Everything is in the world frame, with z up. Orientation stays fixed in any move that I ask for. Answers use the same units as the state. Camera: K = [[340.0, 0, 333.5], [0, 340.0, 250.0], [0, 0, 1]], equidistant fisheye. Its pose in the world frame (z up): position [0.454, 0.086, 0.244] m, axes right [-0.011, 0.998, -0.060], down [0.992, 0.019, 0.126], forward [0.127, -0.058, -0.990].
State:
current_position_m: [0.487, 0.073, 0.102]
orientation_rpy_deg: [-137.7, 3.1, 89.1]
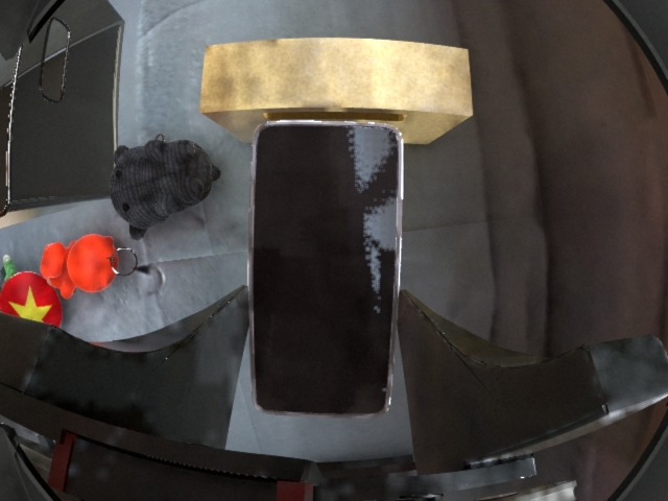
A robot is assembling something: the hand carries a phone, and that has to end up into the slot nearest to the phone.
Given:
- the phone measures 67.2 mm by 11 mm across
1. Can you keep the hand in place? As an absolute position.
[0.487, 0.073, 0.102]
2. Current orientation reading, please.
[-137.7, 3.1, 89.1]
